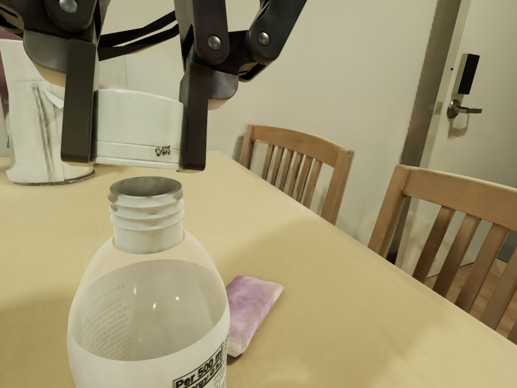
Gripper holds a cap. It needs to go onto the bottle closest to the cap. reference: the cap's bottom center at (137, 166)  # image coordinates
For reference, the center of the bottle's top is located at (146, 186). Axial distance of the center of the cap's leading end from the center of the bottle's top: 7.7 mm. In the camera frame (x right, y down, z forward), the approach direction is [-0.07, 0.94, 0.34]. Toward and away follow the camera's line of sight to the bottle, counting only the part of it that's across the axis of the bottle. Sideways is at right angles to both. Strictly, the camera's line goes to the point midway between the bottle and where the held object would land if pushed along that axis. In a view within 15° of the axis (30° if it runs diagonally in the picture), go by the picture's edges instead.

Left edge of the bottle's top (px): (109, 187)
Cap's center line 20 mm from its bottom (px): (141, 109)
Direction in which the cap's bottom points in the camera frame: [-0.09, 0.99, 0.08]
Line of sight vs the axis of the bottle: 71°
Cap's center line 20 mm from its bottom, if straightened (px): (133, 108)
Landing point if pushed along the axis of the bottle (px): (139, 186)
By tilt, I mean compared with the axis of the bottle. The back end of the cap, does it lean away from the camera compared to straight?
Yes
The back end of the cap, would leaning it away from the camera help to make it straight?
No
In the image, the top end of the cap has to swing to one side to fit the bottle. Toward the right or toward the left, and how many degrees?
Toward the left, 7°
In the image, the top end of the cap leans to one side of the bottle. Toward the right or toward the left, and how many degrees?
Toward the right, 7°
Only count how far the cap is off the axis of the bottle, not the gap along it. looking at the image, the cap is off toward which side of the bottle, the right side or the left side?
the left side
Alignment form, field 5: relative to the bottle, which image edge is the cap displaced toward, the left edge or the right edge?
Left edge
